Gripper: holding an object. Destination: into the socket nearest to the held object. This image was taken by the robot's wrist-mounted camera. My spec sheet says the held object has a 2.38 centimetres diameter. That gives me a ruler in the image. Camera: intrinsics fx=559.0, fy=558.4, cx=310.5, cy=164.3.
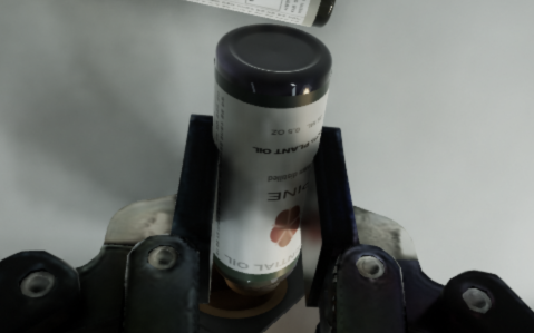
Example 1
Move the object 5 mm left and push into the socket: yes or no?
No. Swing the object's back end 14° to the far side, pivoting on its leading end. Then make that move, and guide it straight in.

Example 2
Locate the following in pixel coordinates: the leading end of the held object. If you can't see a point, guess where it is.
[252, 272]

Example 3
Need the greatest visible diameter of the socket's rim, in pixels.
88 px

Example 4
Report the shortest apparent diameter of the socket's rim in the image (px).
55 px

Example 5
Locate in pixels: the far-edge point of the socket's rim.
[236, 256]

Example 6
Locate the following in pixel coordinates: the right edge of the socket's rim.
[277, 284]

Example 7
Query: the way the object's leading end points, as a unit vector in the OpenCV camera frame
[-0.13, 0.76, 0.63]

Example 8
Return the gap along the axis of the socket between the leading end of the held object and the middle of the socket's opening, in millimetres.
3 mm

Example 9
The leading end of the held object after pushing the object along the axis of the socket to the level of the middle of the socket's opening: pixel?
[251, 282]
